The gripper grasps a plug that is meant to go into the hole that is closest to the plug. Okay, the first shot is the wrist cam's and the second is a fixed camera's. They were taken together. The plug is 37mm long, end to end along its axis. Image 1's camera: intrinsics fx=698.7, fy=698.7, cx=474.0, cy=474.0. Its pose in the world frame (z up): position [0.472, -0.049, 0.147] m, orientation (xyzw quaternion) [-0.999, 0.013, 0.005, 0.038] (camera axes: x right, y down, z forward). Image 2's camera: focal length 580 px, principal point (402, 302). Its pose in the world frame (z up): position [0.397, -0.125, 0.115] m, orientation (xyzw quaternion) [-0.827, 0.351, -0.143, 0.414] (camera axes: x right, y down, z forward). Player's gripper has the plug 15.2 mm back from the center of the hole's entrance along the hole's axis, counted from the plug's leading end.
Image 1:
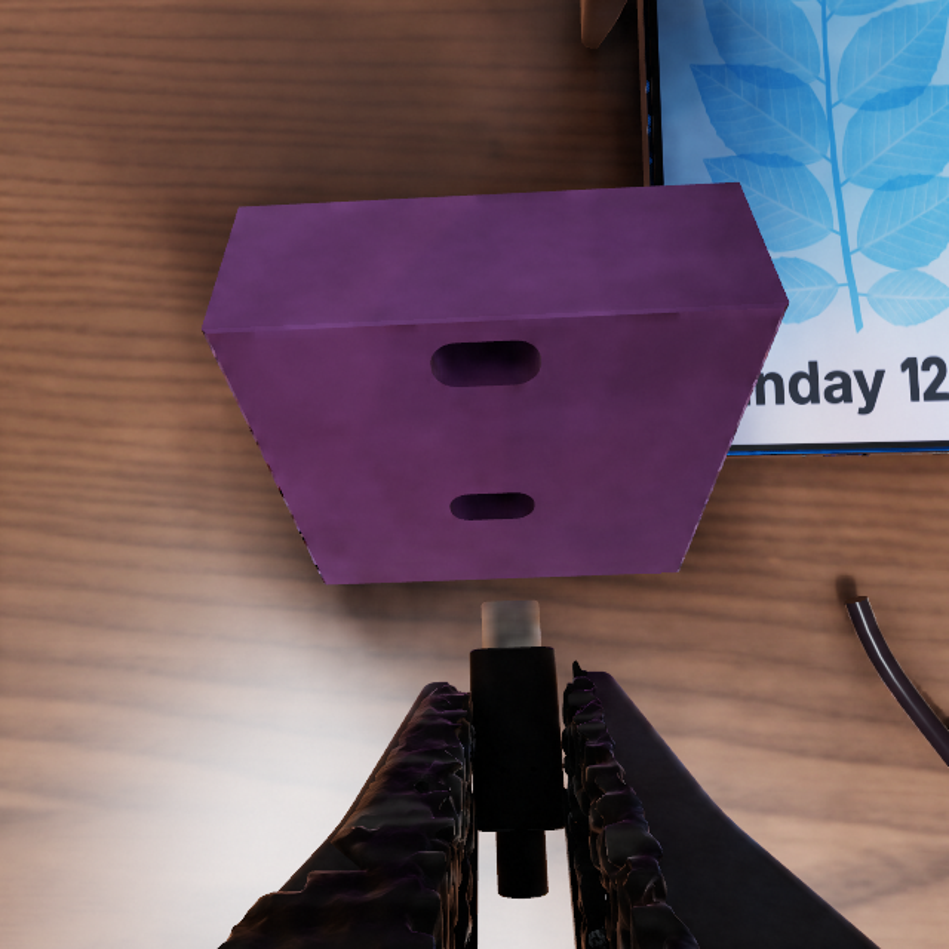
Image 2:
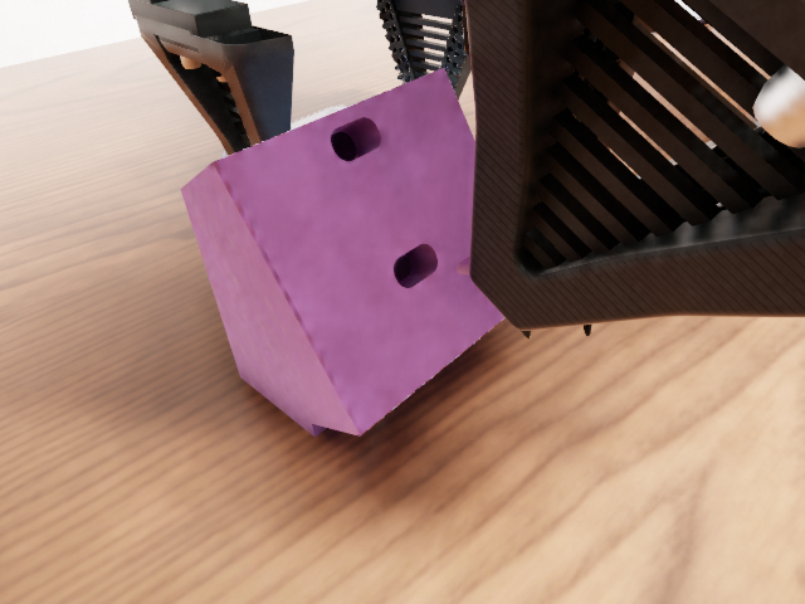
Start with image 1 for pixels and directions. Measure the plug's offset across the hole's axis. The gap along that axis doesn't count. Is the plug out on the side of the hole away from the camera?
Yes

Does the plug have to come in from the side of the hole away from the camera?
Yes

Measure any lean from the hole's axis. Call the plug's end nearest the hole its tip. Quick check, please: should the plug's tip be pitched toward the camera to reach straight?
No

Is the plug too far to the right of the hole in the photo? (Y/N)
Y

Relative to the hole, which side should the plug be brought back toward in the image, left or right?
Left
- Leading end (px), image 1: (509, 602)
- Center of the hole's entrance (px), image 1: (492, 506)
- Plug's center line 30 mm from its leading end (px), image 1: (520, 835)
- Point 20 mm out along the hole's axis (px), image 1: (496, 628)
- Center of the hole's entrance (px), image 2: (416, 265)
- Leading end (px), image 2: (469, 261)
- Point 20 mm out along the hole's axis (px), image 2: (474, 254)
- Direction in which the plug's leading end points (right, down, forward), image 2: [-0.66, -0.17, 0.73]
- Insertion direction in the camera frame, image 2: [-0.57, 0.06, 0.82]
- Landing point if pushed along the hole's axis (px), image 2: (425, 268)
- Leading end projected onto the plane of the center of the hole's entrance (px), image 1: (505, 512)
